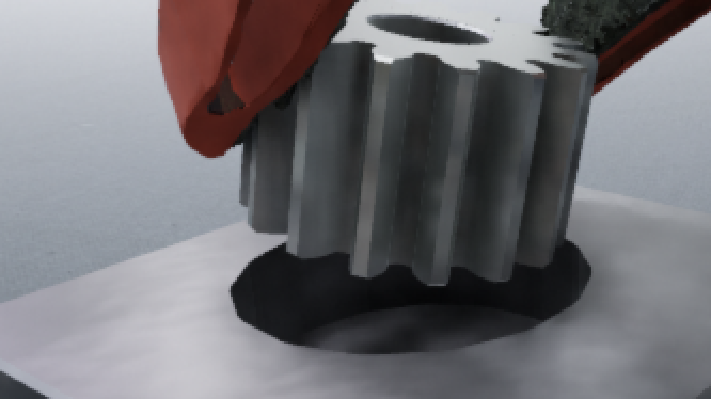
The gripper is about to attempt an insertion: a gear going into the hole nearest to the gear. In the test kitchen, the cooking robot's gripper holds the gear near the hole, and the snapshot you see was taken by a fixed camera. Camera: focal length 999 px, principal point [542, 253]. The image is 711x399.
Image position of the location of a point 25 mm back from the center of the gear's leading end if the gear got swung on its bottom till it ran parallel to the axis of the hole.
[392, 27]
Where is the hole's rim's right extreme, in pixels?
[588, 259]
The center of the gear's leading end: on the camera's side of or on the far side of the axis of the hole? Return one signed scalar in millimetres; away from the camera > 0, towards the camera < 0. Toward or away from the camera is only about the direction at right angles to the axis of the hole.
5
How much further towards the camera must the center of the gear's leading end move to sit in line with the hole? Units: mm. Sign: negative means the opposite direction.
5
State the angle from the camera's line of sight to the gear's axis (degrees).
69.0 degrees
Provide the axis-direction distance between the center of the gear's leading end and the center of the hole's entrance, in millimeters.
6 mm
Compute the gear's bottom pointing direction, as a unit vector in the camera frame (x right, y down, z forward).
[-0.17, 0.91, 0.37]
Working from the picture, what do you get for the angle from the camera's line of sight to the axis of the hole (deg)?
67.5 degrees
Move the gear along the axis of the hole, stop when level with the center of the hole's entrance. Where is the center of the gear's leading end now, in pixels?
[408, 258]
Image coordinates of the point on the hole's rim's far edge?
[409, 214]
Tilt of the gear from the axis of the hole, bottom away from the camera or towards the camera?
away
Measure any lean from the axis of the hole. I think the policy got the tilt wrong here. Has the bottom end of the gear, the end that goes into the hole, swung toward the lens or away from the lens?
away
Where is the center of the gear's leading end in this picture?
[405, 217]
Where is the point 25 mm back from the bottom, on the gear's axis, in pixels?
[429, 30]
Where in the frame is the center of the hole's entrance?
[413, 272]
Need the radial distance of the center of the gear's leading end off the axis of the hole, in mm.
5 mm
